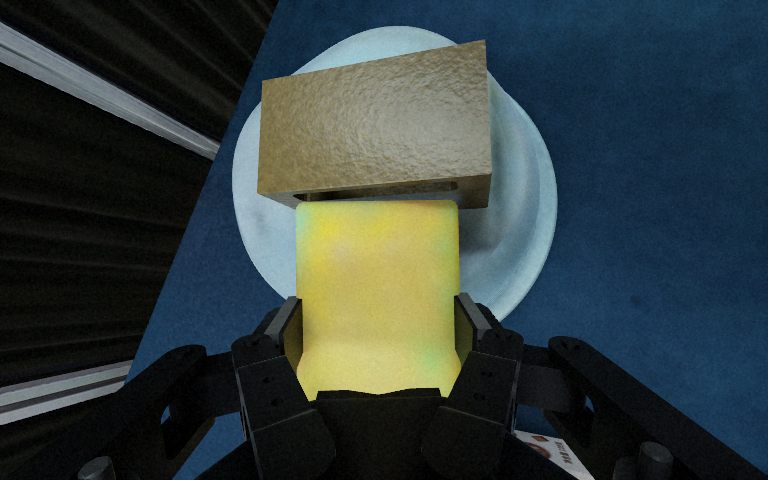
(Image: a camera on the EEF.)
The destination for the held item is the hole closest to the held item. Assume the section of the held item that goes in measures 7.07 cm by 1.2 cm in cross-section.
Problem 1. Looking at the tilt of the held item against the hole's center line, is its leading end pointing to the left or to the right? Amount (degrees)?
0°
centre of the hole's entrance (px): (372, 192)
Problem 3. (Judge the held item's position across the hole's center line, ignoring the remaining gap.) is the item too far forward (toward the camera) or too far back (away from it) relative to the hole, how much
too far back, 3.4 mm
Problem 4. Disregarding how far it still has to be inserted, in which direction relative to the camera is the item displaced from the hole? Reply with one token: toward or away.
away
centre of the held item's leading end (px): (377, 201)
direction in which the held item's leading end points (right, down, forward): [-0.01, -1.00, 0.01]
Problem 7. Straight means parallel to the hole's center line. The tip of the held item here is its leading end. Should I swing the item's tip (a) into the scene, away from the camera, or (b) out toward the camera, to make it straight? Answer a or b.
a
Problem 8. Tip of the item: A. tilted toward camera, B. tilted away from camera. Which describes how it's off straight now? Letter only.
A
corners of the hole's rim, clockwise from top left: (289, 194), (456, 180), (458, 190), (304, 202)
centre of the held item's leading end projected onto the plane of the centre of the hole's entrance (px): (377, 194)
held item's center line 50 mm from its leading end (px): (378, 314)
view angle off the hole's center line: 74°
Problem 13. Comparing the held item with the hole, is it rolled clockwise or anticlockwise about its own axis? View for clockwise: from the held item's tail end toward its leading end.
clockwise
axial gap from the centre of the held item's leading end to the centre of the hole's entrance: 3.0 mm
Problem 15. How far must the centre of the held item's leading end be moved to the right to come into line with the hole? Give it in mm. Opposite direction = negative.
-2.2
